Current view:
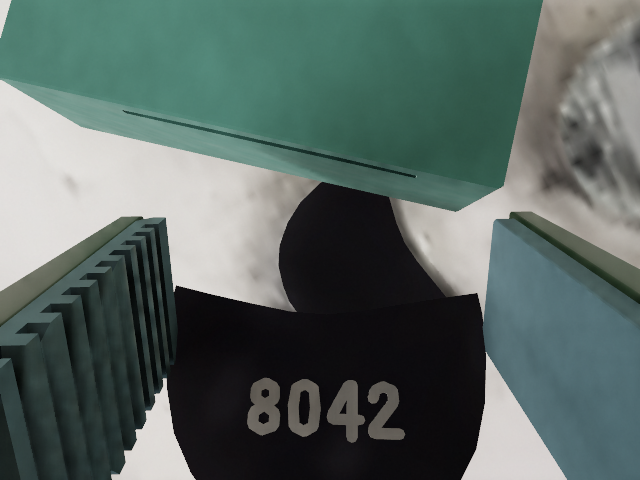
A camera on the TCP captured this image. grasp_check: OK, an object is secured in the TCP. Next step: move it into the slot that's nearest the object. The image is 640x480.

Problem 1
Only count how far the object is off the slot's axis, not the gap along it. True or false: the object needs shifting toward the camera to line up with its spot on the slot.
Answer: False
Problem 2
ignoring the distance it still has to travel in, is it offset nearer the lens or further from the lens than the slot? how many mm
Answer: nearer the lens, 1.6 mm
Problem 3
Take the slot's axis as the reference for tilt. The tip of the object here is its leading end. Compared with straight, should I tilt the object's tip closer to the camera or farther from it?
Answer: Closer to the camera.
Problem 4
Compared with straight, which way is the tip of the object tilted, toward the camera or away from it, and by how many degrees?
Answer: Away from the camera, 16°
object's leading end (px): (326, 287)
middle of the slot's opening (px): (267, 143)
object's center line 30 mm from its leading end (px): (320, 476)
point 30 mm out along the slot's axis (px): (227, 307)
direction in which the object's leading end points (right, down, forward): [0.04, -0.94, 0.33]
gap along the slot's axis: 22.6 mm
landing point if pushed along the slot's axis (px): (355, 163)
